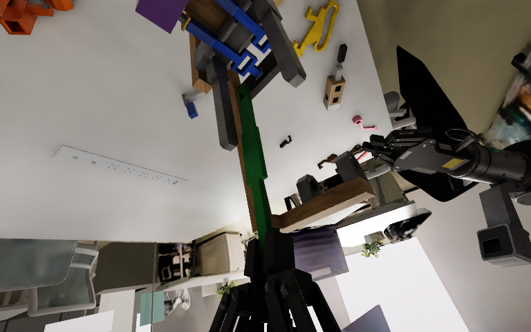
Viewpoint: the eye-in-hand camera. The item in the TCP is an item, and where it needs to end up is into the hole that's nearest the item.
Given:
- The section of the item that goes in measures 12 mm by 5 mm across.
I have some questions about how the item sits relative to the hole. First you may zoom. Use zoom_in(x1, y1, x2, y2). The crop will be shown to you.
zoom_in(190, 20, 300, 130)
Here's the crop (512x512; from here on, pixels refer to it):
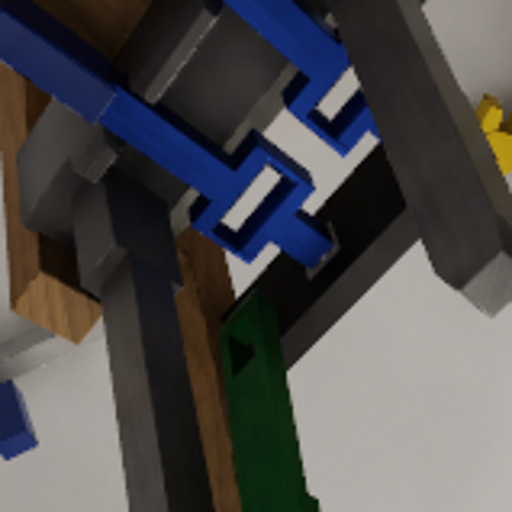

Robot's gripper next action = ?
Tilt the item's back end 3 degrees to the right and 3 degrees further from the camera, pivoting on its leading end. Shift the item 6.8 mm to the right and 4.7 mm nearer to the camera. Then slide it straight in.

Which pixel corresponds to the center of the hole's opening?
x=253, y=208

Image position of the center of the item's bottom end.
x=243, y=306

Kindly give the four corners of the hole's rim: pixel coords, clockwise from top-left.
x=268, y=165, x=294, y=185, x=239, y=248, x=213, y=230

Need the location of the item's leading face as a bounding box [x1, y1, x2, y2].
[222, 284, 266, 327]

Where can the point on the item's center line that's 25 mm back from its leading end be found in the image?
x=257, y=391

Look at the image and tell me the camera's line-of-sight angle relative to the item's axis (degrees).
36 degrees

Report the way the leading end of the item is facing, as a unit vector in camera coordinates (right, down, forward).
[-0.16, -0.83, 0.53]

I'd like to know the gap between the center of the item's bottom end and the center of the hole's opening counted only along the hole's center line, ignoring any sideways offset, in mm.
22.5 mm

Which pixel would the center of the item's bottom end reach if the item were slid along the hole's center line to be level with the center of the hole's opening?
x=226, y=236

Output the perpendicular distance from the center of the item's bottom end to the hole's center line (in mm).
8.3 mm

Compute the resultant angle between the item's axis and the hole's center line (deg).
4 degrees
